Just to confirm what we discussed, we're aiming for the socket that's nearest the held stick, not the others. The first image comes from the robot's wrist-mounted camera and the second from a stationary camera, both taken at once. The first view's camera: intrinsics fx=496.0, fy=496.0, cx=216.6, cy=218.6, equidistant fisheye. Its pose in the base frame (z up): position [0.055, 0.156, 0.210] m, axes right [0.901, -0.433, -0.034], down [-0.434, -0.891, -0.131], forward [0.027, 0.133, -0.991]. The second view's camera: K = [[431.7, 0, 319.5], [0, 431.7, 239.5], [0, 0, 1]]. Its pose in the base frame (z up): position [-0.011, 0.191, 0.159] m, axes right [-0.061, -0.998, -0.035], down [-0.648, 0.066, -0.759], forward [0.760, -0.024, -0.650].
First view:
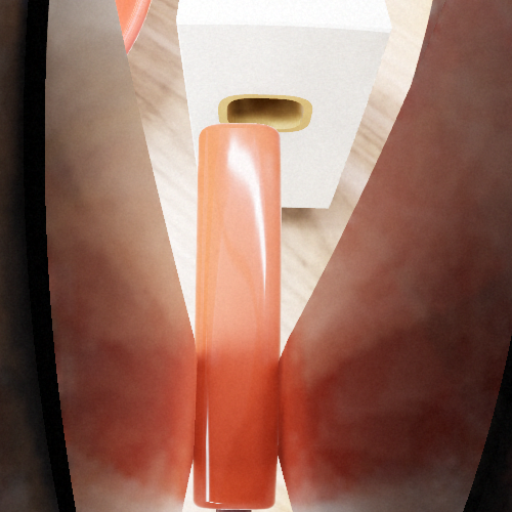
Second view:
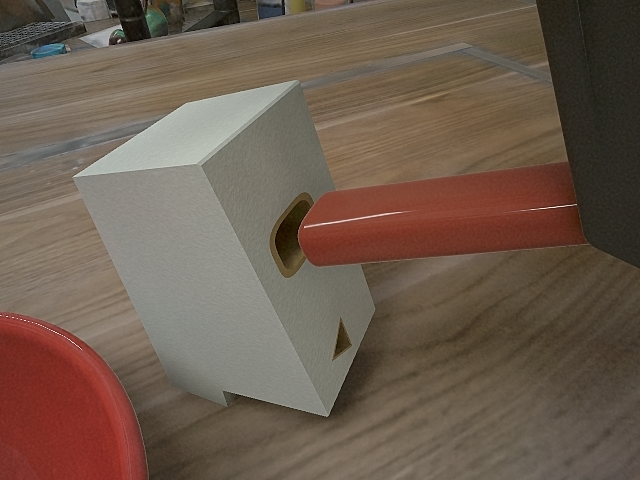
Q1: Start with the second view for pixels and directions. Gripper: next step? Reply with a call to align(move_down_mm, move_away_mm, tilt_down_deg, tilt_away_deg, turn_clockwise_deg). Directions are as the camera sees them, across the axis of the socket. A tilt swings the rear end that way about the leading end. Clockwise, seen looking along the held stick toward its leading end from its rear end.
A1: align(1.1, 9.4, 5, 2, 0)
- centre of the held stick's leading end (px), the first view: [239, 132]
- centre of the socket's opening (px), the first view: [265, 114]
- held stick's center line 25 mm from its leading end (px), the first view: [239, 219]
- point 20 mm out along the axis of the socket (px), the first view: [265, 177]
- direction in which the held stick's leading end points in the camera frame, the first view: [0.03, -0.87, 0.49]
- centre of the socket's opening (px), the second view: [297, 233]
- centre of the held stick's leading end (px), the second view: [312, 229]
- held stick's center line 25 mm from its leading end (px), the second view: [407, 220]
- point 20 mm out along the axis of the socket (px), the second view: [361, 234]
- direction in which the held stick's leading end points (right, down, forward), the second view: [-0.84, 0.07, 0.54]
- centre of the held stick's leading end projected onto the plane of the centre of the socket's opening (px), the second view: [277, 229]
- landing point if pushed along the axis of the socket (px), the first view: [240, 99]
